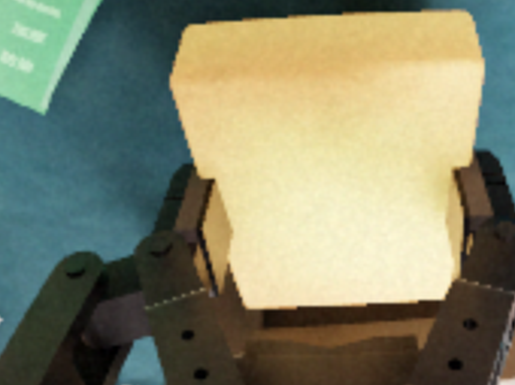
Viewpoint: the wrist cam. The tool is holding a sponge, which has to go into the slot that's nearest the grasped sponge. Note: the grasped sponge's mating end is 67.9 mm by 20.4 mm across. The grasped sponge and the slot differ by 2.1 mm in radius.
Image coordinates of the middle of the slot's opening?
(346, 293)
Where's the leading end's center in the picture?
(345, 279)
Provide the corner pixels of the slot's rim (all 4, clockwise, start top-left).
(247, 269), (443, 256), (452, 316), (245, 330)
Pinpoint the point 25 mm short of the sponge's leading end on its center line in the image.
(340, 238)
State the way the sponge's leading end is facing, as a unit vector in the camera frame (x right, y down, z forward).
[0.01, 0.64, 0.77]
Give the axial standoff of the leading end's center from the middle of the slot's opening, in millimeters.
13.6
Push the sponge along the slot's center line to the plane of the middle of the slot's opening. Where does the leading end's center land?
(348, 299)
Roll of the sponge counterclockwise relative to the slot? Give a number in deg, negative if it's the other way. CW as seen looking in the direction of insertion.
-1
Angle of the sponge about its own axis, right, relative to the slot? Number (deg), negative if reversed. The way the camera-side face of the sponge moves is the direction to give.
-1
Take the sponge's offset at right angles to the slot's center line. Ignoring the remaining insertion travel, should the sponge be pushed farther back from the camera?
Yes.
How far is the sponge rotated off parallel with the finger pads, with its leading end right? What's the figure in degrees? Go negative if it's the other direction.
1
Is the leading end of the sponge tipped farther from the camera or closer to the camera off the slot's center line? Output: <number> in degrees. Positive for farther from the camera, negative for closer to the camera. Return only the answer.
0
